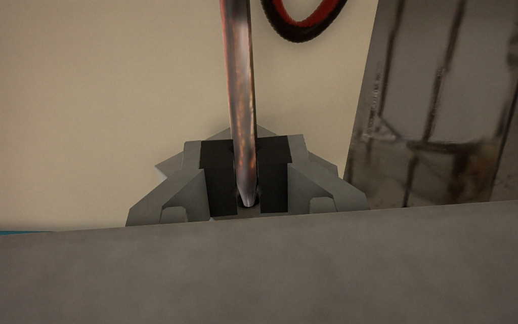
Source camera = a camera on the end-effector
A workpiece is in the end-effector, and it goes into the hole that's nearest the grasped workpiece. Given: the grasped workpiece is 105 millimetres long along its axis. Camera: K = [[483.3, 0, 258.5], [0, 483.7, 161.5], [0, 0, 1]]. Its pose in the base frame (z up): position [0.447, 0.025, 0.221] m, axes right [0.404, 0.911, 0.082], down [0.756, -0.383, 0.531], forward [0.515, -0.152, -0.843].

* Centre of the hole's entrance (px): [248, 199]
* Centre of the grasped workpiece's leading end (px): [249, 203]
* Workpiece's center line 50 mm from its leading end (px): [237, 52]
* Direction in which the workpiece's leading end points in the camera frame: [0.05, 0.88, 0.47]
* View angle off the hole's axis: 53.6°
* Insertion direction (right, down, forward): [0.20, 0.82, 0.54]
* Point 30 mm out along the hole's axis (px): [228, 125]
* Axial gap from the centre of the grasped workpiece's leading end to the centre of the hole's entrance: 0.0054 m
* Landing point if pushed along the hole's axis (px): [252, 216]
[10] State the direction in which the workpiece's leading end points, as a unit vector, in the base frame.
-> [0.93, -0.36, 0.07]
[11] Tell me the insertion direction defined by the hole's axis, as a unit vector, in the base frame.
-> [0.98, -0.21, 0.00]
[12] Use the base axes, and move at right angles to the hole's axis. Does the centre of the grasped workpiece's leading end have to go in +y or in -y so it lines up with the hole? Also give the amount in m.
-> -y, 0.0008 m
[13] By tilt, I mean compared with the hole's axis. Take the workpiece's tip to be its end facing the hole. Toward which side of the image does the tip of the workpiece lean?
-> Left
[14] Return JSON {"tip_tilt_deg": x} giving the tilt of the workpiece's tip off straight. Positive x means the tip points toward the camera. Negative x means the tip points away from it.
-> {"tip_tilt_deg": 3.2}
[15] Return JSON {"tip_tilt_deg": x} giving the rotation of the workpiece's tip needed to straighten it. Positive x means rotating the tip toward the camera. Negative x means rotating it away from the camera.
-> {"tip_tilt_deg": -3.2}
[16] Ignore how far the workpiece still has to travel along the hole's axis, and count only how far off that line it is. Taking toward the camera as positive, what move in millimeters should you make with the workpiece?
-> -9.7 mm
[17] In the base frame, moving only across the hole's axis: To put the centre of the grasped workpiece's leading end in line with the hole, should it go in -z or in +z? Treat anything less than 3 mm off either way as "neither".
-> -z
